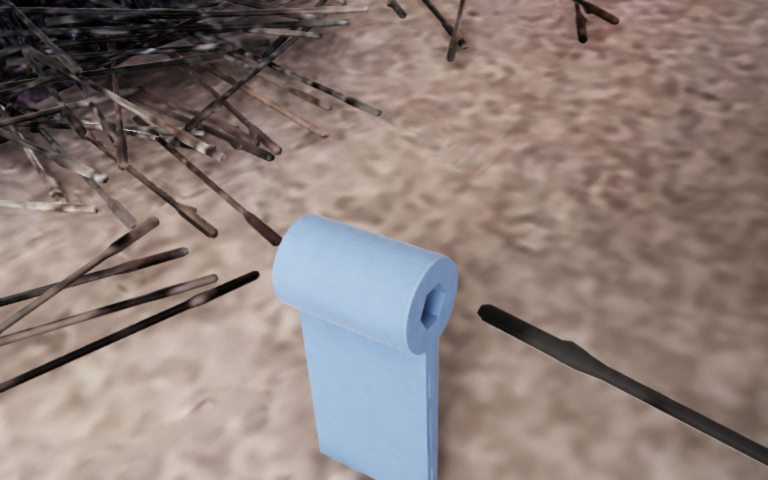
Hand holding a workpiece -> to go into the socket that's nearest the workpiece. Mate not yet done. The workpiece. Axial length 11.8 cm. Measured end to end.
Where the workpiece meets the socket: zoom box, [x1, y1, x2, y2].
[380, 180, 680, 480]
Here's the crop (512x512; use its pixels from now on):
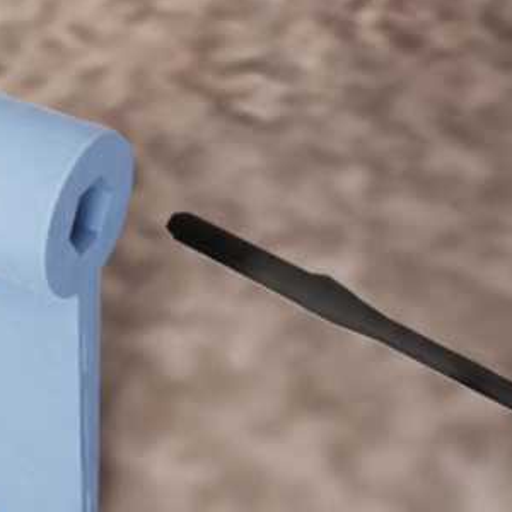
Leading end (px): (170, 220)
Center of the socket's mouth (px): (90, 215)
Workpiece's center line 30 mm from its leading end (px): (427, 353)
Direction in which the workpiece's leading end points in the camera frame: [-0.84, -0.43, 0.33]
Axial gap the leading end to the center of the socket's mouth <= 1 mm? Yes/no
No
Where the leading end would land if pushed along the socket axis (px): (89, 192)
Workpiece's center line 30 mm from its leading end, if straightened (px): (439, 314)
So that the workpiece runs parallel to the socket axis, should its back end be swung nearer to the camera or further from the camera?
Nearer
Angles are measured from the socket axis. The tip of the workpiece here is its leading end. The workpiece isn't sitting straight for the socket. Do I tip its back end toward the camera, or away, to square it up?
Toward
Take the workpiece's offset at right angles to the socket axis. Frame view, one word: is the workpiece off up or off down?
up
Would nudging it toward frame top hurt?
Yes
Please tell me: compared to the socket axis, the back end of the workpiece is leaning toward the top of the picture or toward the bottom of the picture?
Down
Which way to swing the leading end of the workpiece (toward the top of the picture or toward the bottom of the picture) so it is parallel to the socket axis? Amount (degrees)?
Down, 8°
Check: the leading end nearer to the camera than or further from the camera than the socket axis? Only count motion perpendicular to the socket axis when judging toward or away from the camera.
Nearer
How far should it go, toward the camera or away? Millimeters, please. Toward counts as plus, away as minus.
-2.5 mm
